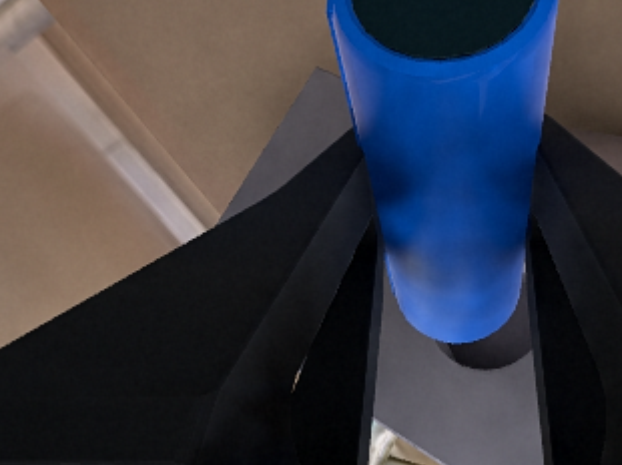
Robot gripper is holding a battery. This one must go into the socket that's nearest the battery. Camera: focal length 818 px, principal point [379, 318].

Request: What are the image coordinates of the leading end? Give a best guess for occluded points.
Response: [455, 288]
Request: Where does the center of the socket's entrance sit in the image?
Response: [485, 310]
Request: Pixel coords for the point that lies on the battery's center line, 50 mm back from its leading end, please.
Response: [447, 127]
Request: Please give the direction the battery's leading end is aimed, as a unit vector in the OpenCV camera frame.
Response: [0.11, 0.36, 0.93]
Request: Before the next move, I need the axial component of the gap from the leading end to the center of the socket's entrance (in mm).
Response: 33.1 mm
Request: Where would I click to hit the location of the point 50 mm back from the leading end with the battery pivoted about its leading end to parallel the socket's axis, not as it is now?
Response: [363, 173]
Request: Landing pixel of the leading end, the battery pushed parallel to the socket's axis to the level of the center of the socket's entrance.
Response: [490, 331]
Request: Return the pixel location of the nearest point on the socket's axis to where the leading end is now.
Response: [450, 263]
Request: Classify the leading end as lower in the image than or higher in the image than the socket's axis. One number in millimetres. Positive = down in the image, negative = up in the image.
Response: 4.8
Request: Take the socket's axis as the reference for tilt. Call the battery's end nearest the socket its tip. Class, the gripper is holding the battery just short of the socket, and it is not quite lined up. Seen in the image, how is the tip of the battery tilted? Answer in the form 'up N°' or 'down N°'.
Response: down 6°
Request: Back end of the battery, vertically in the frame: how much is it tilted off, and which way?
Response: 6°, up
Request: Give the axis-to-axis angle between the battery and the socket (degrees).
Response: 13°
